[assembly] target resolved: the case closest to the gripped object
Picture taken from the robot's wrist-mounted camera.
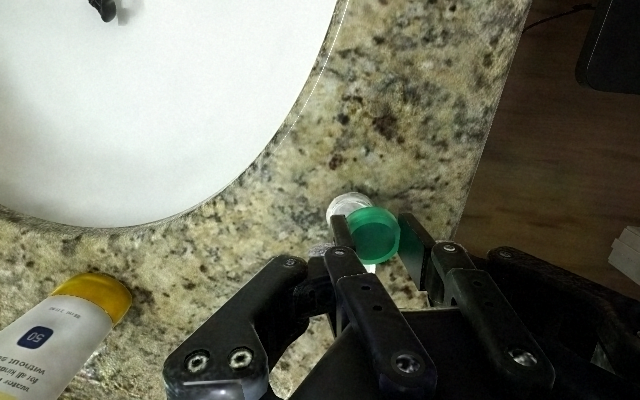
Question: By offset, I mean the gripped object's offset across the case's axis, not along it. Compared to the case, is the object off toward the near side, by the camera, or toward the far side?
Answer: Toward the near side, 6.4 mm.
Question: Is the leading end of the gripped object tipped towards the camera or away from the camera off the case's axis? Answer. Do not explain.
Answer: Towards
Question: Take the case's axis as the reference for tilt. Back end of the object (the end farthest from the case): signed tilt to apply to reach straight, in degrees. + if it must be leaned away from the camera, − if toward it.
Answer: -8°
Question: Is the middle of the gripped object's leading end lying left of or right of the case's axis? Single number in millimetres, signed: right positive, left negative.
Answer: 7.8
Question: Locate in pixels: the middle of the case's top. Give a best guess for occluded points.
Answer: (352, 220)
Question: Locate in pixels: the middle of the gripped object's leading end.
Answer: (368, 231)
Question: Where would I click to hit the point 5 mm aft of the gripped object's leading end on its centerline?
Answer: (370, 237)
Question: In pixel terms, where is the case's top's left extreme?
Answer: (330, 224)
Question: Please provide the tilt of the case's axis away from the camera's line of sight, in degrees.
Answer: 26
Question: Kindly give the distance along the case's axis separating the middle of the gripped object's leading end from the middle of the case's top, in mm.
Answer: 28.3
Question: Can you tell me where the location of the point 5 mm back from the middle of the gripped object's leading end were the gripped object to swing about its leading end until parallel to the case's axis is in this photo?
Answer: (369, 236)
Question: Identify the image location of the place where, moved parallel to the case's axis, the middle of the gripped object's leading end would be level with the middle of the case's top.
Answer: (363, 209)
